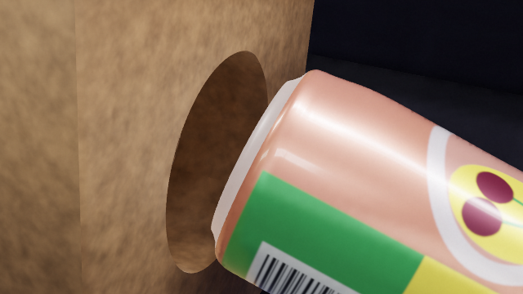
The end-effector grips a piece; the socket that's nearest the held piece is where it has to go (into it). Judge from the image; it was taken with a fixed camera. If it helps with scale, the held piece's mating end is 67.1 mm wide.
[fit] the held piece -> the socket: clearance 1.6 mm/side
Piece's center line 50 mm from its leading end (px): (400, 233)
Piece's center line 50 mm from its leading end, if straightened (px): (416, 197)
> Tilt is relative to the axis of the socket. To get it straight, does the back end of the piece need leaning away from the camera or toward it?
Toward the camera
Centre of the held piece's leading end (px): (251, 155)
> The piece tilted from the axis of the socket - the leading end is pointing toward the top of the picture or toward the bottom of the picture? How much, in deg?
Up, 13 deg
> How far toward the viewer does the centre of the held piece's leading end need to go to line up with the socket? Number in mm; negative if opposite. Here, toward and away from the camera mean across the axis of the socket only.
-1.7
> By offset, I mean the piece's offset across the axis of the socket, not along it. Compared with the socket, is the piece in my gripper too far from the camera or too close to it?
It's too close to the camera.
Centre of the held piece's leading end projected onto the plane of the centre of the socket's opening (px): (226, 148)
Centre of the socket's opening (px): (224, 162)
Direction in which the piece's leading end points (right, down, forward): [-0.88, -0.46, 0.11]
